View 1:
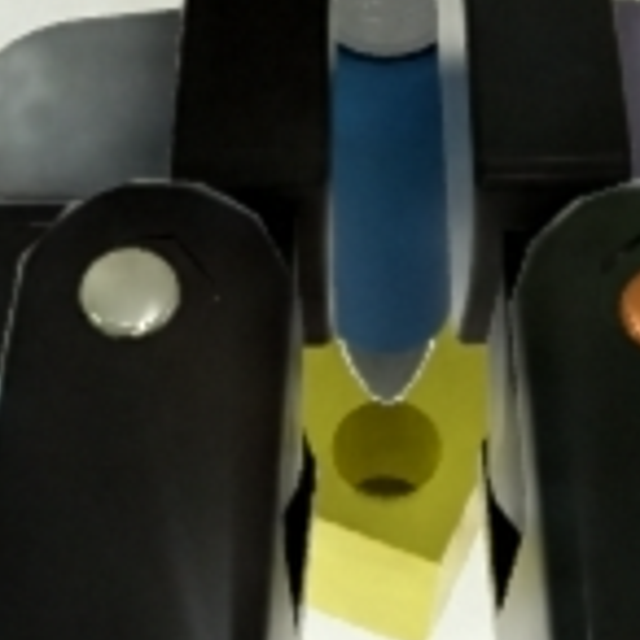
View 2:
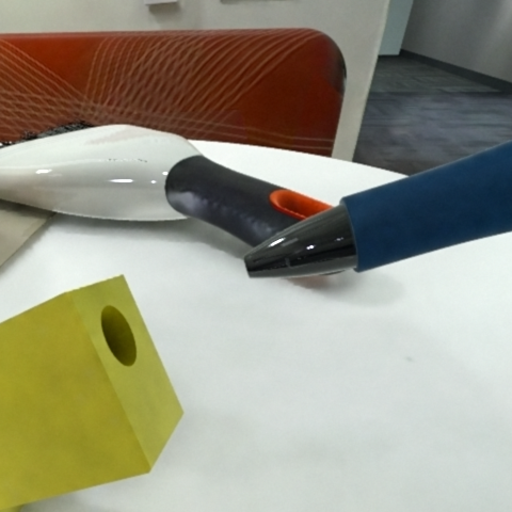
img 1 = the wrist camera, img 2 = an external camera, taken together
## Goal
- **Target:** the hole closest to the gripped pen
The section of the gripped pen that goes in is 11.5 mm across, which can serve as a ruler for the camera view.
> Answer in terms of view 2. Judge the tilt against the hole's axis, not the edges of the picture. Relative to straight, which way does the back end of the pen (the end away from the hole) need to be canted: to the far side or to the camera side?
Camera side

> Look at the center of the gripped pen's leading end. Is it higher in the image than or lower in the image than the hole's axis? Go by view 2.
higher

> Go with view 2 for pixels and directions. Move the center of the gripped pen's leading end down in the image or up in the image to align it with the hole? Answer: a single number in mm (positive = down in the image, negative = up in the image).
+3

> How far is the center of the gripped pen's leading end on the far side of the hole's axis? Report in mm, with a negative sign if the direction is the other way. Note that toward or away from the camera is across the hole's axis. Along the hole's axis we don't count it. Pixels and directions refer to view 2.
-1

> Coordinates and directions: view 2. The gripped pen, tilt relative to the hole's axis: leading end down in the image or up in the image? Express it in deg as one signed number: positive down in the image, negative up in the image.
-6
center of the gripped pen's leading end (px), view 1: (386, 385)
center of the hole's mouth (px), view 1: (386, 448)
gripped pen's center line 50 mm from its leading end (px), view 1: (389, 45)
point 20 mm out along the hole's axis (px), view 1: (389, 382)
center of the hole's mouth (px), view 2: (119, 335)
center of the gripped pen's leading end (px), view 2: (246, 267)
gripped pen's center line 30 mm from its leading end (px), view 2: (459, 203)
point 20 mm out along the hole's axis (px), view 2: (218, 296)
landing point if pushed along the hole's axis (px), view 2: (112, 323)
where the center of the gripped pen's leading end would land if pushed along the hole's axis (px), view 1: (384, 471)

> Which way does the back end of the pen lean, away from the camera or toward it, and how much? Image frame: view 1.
Away from the camera, 7 degrees.

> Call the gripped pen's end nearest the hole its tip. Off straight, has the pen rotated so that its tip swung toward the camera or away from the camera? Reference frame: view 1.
Toward the camera
